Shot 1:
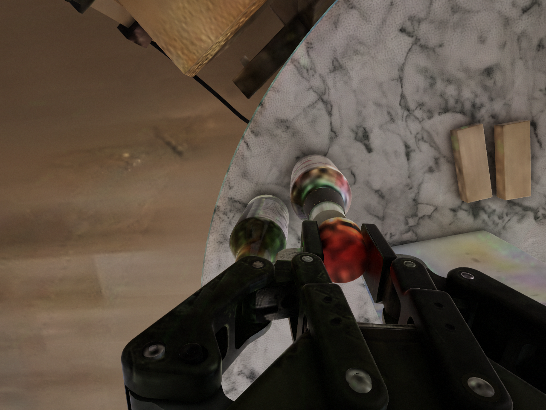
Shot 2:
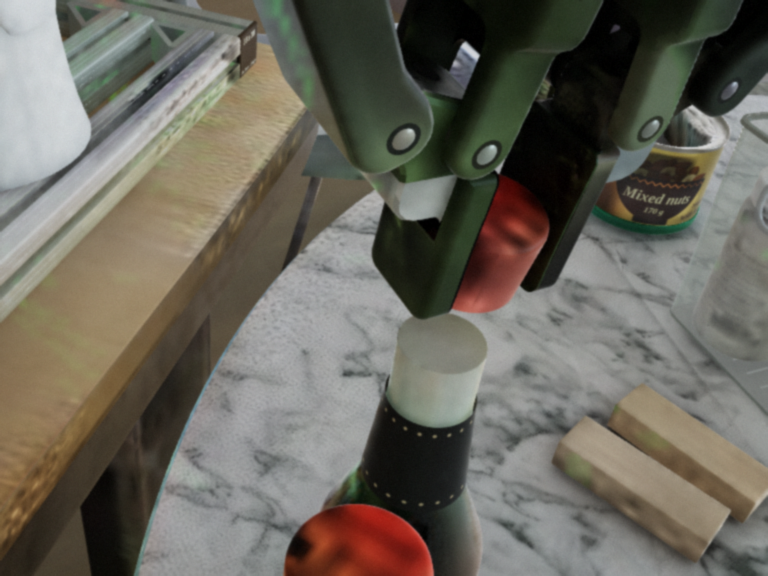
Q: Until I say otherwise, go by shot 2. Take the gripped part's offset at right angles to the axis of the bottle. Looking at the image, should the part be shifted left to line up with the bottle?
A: Yes
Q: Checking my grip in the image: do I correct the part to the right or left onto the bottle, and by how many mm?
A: Left, 1 mm
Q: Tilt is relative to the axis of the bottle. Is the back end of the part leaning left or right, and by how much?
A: Right, 8°
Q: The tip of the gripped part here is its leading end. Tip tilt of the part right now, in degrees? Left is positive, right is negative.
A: +8°
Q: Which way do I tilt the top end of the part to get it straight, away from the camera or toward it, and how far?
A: Away from the camera, 6 degrees
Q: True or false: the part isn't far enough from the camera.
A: False
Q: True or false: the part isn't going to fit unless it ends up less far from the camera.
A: True
